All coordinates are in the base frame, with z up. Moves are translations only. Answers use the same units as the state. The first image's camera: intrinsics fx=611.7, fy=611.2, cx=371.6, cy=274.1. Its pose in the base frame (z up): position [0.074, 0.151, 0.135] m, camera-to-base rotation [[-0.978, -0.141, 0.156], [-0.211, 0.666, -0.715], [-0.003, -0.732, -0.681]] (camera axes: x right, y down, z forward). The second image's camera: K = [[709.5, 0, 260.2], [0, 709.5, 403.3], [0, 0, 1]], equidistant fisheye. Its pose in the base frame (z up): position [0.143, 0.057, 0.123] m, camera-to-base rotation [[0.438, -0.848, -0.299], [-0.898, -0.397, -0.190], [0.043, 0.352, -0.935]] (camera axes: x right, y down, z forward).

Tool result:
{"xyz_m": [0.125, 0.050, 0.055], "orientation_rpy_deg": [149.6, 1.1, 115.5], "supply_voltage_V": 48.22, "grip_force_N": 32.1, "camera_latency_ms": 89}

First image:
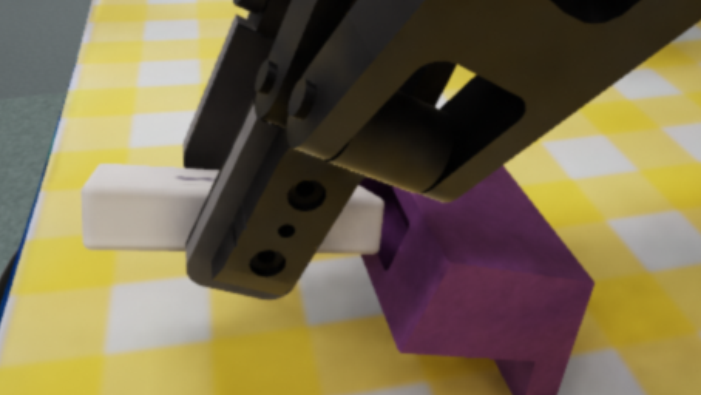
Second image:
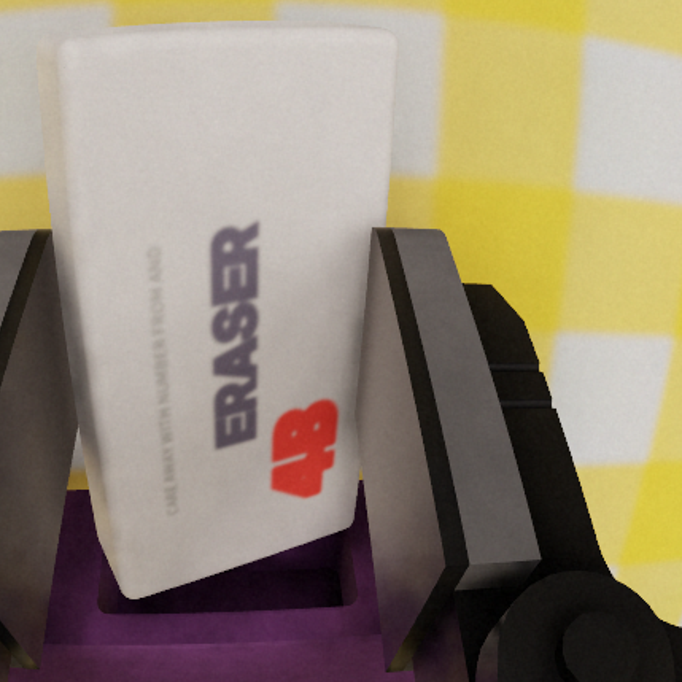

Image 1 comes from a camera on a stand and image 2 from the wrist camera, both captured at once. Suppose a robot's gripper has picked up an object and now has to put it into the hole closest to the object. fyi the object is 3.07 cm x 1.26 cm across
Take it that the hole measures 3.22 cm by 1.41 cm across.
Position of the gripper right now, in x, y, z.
[0.125, 0.050, 0.055]

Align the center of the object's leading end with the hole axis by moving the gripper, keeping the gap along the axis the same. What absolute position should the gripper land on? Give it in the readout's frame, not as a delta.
[0.124, 0.050, 0.057]
